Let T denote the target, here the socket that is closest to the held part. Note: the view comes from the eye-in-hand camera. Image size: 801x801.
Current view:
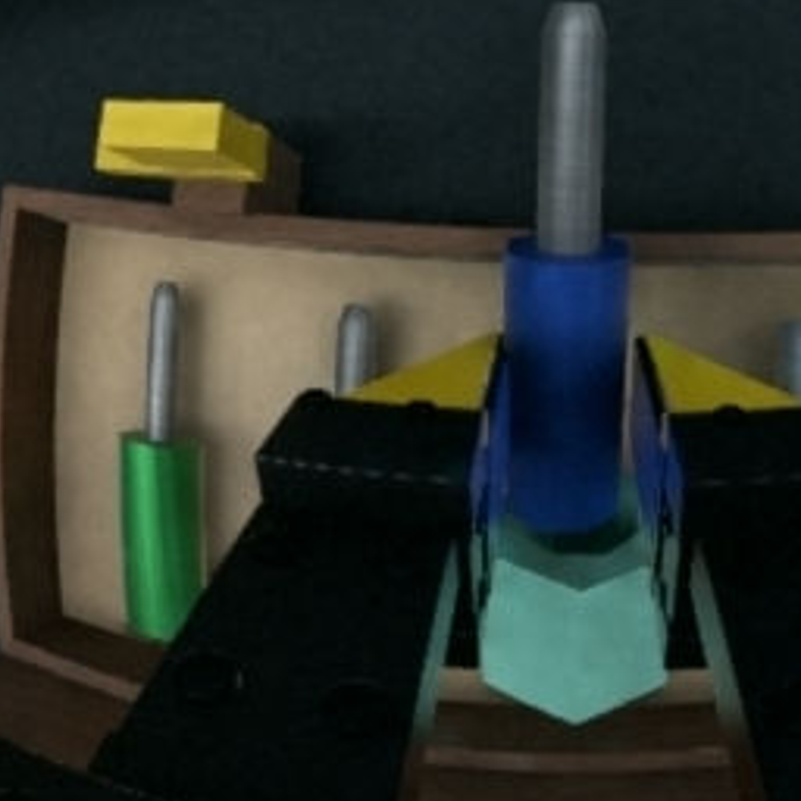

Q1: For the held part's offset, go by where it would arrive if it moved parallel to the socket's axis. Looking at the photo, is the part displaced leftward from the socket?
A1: Yes
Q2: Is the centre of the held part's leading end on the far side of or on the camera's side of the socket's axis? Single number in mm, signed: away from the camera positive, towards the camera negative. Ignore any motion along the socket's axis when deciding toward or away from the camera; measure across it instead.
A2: 1
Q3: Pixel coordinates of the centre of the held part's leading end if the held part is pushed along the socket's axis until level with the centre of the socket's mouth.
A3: (561, 514)
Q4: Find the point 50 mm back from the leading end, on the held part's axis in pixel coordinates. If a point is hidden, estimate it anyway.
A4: (568, 212)
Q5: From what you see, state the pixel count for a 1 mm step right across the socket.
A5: 6.1
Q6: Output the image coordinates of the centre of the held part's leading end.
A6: (562, 500)
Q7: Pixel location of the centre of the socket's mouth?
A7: (578, 516)
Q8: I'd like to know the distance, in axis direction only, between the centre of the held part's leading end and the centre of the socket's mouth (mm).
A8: 3 mm
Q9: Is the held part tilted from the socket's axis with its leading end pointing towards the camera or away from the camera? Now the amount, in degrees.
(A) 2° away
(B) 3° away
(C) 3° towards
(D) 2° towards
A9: C
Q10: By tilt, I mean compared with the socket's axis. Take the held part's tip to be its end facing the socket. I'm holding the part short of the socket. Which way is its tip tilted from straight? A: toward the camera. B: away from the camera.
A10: A
